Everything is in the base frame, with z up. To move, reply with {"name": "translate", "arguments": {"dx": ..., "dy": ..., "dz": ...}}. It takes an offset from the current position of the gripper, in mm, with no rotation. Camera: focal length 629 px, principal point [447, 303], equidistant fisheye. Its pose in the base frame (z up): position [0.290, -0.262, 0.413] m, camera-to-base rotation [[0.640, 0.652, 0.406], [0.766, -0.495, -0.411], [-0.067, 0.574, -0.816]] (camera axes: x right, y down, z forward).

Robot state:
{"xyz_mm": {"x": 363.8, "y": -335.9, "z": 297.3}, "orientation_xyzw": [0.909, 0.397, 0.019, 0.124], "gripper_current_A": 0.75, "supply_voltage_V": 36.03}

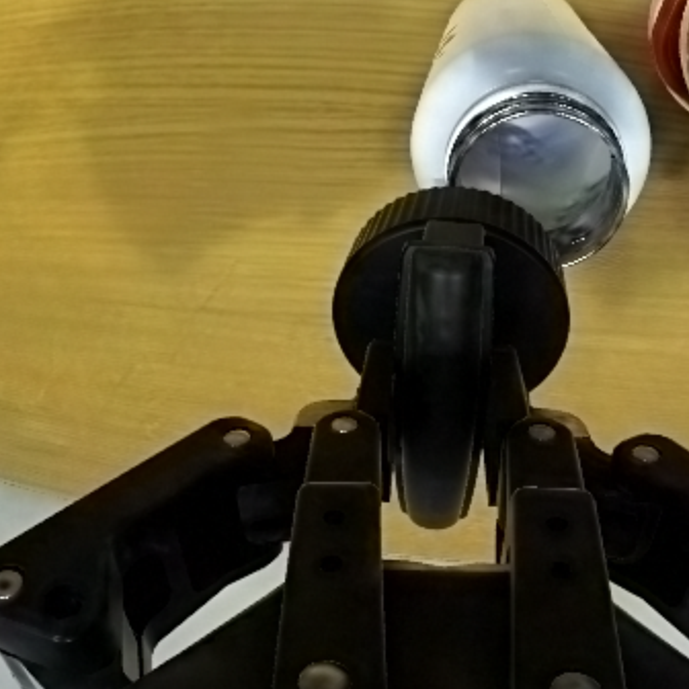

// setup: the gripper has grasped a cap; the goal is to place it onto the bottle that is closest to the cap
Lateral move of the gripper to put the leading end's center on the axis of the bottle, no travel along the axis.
{"name": "translate", "arguments": {"dx": -0.3, "dy": 34.2, "dz": 0.0}}
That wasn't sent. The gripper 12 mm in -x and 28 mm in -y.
{"name": "translate", "arguments": {"dx": -12.0, "dy": -28.0, "dz": 0.0}}
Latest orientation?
[0.909, 0.397, 0.019, 0.124]
